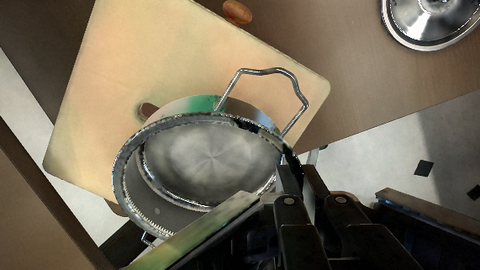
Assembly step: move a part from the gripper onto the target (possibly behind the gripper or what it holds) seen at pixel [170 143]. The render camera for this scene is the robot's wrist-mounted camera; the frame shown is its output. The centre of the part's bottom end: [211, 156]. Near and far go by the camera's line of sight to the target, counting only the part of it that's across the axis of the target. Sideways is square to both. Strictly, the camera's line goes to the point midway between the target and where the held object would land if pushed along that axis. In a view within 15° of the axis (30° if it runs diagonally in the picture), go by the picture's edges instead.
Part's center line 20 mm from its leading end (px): [210, 180]
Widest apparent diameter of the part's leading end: 142 px
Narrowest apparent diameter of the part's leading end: 110 px
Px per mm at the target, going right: 1.5
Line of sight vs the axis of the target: 25°
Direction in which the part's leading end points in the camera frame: [0.00, -0.63, 0.78]
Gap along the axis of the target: 25.1 mm
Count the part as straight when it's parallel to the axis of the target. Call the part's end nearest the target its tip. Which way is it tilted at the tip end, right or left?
left
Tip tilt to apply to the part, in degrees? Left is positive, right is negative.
-7°
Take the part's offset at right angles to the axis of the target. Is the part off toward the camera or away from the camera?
toward the camera
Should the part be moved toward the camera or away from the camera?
away from the camera
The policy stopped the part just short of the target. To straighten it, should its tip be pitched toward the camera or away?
Its tip should be pitched away from the camera.
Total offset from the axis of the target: 30.1 mm
